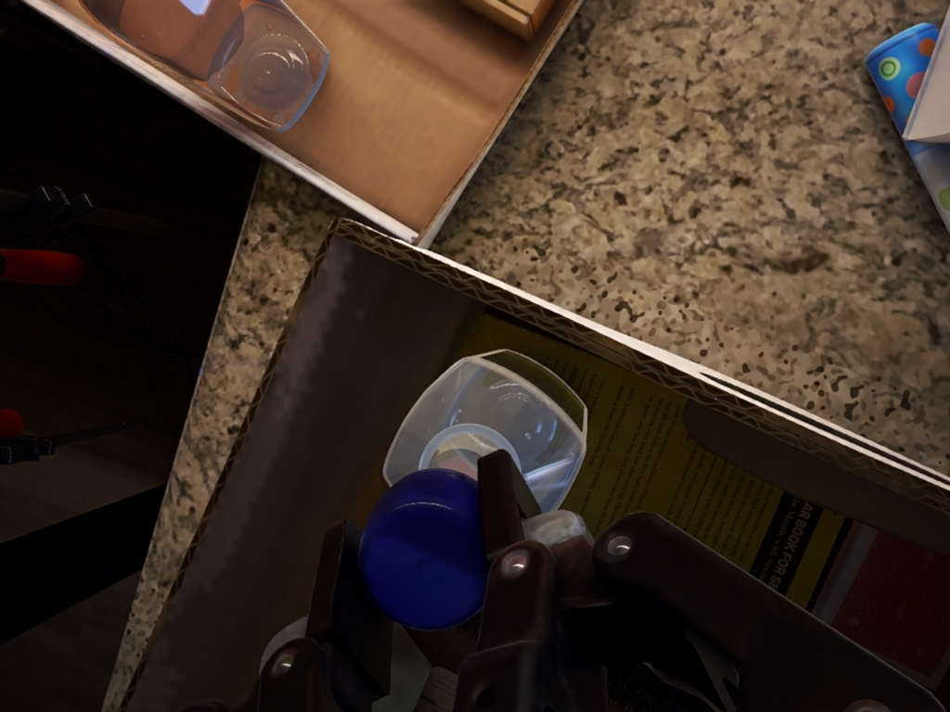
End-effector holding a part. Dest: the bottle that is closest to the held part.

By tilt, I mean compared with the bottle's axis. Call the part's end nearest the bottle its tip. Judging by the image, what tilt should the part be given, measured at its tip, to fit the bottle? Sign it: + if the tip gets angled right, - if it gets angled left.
4°

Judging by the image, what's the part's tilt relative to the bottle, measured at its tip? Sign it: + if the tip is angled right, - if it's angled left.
-4°

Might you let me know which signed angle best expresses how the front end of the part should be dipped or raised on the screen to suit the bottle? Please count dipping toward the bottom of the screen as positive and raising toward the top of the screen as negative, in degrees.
+7°
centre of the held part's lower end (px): (439, 528)
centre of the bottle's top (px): (459, 487)
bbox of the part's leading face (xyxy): [375, 466, 504, 588]
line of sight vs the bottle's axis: 15°
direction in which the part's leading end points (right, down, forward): [0.08, -0.16, 0.98]
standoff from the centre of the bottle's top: 46.6 mm
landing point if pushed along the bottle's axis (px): (470, 488)
